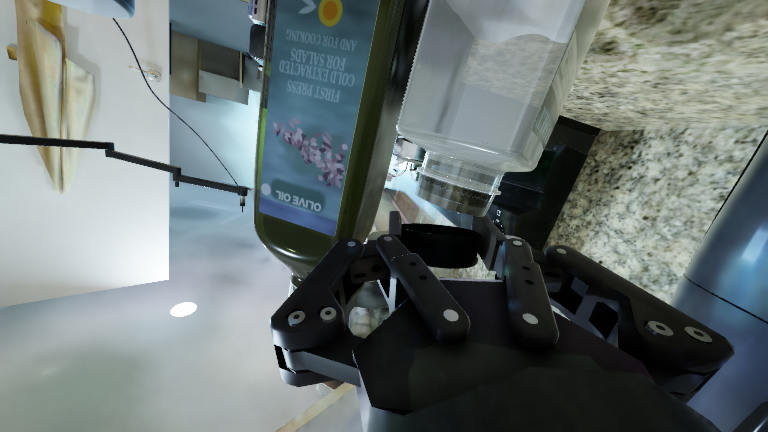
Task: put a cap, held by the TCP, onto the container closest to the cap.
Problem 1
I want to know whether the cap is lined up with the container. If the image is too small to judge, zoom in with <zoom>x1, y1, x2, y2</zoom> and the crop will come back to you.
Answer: <zoom>370, 140, 540, 310</zoom>
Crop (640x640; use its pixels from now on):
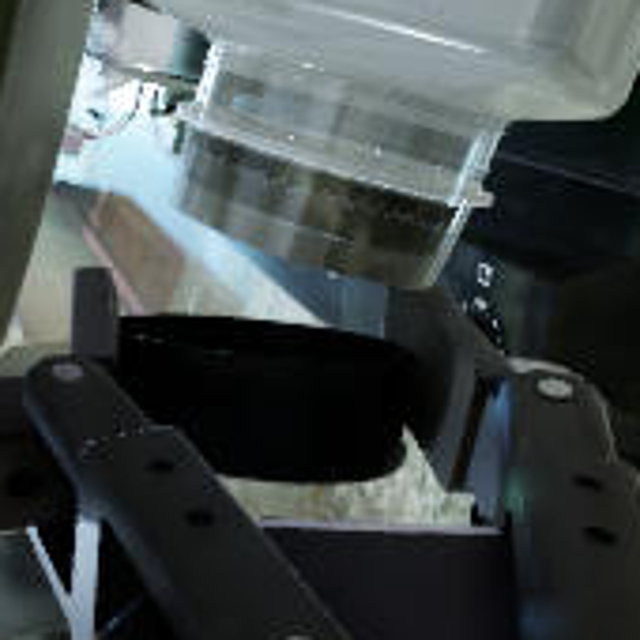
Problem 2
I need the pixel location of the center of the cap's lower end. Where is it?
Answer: x=255, y=334
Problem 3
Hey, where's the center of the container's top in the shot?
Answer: x=297, y=240
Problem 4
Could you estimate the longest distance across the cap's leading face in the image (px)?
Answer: 315 px
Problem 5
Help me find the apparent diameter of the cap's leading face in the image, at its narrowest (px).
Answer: 38 px
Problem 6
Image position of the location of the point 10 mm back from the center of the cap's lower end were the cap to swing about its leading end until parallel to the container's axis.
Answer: x=238, y=384
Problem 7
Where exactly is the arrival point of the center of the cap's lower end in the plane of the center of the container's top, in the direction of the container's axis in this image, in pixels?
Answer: x=285, y=243
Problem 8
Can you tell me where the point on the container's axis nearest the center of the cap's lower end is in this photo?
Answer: x=267, y=327
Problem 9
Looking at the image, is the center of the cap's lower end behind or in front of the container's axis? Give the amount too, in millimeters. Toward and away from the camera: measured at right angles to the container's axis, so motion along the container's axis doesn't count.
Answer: Unclear from this view: somewhere between 18.0 mm in front and 1.0 mm behind. I'd look again from closer, or from another side.
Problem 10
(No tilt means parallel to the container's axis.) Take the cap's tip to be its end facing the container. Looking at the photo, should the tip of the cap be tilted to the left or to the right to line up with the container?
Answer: To the right.
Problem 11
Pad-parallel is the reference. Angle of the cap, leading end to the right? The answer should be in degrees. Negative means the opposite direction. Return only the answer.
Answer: +2
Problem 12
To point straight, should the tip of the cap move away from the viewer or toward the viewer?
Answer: toward
